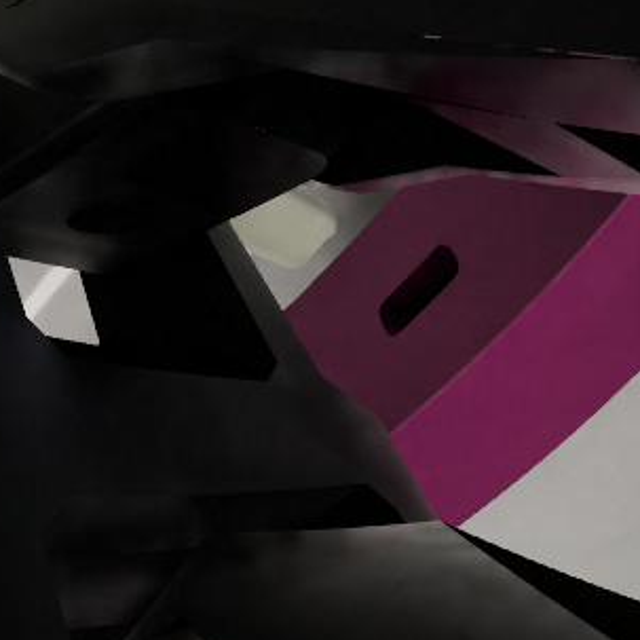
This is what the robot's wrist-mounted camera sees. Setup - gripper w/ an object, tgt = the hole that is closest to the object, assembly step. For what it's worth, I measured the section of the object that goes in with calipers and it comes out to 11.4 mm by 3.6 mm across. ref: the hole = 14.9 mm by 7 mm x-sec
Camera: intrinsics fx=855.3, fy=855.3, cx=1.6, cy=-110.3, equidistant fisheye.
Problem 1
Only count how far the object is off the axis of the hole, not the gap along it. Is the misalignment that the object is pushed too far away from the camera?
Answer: Yes
